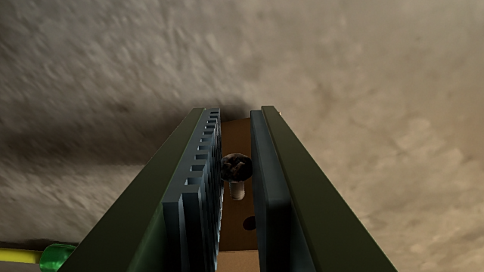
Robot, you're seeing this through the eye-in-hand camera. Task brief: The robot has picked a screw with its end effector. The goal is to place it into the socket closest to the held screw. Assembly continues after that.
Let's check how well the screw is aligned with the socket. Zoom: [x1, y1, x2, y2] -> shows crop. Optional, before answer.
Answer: [180, 120, 310, 250]
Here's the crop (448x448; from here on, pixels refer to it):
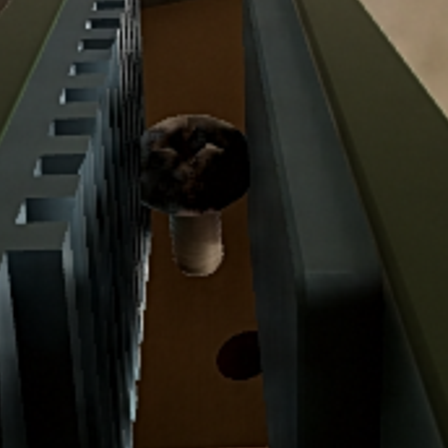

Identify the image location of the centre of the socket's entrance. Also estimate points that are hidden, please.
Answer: [244, 355]

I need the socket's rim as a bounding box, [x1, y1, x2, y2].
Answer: [216, 331, 273, 380]

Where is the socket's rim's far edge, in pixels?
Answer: [235, 334]

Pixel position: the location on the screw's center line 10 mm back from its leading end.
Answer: [191, 173]

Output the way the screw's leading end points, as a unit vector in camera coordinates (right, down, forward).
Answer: [0.05, 0.80, 0.60]

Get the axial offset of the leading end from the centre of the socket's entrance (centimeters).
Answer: 1.53 cm

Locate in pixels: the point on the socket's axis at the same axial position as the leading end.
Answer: [195, 240]

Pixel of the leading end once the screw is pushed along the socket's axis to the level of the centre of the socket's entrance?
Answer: [249, 374]

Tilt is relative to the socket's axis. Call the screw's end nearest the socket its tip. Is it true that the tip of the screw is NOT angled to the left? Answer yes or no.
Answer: no

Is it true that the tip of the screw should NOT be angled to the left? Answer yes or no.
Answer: yes

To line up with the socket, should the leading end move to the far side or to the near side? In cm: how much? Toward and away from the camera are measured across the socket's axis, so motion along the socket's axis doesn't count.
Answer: Far side, 0.24 cm

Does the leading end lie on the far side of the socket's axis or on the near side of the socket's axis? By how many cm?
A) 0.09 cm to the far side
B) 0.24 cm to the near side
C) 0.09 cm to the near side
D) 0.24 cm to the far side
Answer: B

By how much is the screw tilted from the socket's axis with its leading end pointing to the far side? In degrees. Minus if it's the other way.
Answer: 9.0

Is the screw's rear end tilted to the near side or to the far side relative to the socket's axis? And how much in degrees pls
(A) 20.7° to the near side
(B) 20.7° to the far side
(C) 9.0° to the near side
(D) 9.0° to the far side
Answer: C
